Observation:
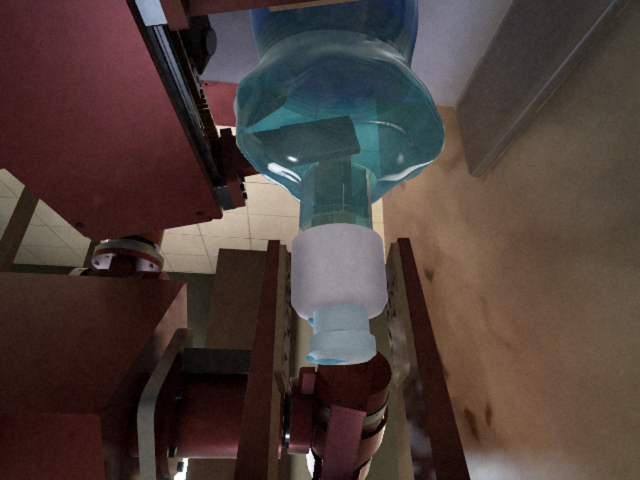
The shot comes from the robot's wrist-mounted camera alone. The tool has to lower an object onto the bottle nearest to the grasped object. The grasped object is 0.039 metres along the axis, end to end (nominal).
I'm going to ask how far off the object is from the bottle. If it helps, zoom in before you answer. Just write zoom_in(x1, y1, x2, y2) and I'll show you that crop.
zoom_in(230, 160, 490, 420)
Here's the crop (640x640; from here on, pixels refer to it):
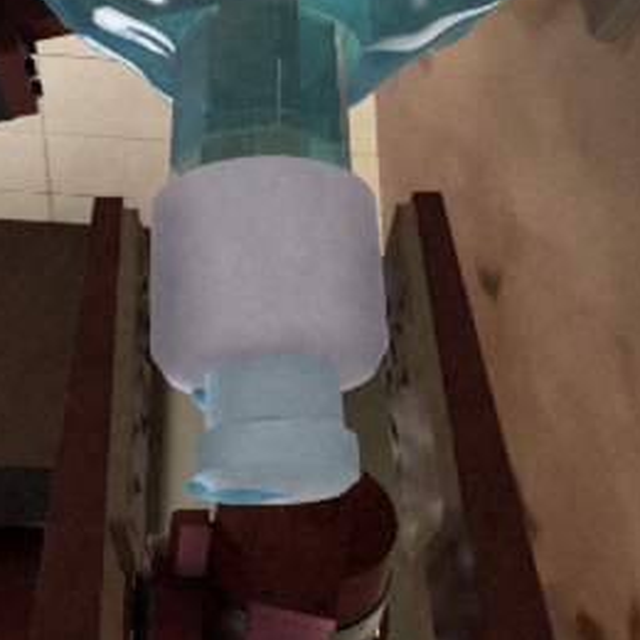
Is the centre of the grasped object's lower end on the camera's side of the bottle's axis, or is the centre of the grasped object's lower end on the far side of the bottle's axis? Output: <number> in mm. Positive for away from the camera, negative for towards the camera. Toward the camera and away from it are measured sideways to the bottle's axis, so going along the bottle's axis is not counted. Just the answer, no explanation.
1.6
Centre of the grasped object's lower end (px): [263, 211]
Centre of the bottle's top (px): [262, 171]
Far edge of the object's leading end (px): [263, 257]
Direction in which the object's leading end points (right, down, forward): [-0.02, -0.89, 0.46]
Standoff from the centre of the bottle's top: 5.4 mm
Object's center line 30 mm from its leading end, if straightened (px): [265, 428]
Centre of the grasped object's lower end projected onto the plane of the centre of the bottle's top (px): [263, 177]
